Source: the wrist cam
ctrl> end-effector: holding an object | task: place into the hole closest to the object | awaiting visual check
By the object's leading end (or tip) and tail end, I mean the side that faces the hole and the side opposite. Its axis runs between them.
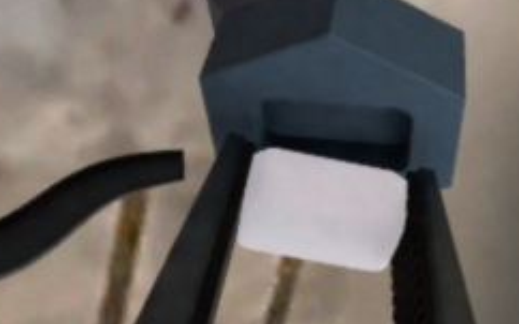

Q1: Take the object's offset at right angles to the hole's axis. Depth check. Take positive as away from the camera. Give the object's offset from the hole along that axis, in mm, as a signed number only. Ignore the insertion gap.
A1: +2.8
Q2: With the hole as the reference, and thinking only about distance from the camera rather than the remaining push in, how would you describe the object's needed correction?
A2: Closer to the camera
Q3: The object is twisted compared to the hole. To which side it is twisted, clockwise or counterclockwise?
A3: Clockwise
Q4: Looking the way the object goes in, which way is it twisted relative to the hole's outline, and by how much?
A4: Clockwise, 12°
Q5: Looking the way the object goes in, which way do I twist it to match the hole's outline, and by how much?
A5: Counterclockwise, 12°
